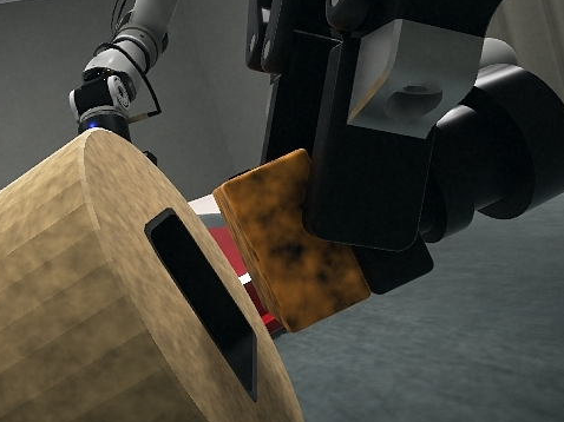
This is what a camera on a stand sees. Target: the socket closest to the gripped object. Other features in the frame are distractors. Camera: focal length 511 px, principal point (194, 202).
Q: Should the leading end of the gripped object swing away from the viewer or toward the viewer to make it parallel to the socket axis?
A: Away

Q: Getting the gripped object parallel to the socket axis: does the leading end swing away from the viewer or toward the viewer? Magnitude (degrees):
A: 15 deg away

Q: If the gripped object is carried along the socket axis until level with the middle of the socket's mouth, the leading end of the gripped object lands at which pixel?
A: (201, 282)

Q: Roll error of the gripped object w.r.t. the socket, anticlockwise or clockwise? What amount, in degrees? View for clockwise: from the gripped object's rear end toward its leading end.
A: 3 deg clockwise

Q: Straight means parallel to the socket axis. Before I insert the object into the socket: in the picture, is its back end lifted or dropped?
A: Dropped

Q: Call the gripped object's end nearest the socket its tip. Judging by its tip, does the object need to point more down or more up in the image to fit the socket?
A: down

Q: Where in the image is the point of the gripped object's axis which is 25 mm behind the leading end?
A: (345, 209)

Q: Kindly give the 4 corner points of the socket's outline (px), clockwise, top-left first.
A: (146, 235), (174, 210), (253, 331), (251, 395)

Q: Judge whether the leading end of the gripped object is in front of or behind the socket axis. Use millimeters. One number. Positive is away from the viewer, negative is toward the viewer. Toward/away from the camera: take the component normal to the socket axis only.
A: -1

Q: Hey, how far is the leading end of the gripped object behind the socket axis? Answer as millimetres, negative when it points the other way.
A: -1

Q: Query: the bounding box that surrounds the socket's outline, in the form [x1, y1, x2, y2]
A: [146, 210, 253, 395]

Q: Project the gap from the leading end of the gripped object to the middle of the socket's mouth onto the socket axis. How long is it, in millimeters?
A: 12 mm

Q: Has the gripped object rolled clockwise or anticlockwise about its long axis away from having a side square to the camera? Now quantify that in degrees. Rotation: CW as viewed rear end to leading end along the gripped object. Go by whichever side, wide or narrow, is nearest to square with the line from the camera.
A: 7 deg anticlockwise

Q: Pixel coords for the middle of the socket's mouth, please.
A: (207, 290)

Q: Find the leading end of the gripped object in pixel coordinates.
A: (246, 254)

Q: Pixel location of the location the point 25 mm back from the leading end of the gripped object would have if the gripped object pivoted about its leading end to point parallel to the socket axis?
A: (344, 195)

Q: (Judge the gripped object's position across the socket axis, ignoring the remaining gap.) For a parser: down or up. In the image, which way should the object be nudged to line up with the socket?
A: down
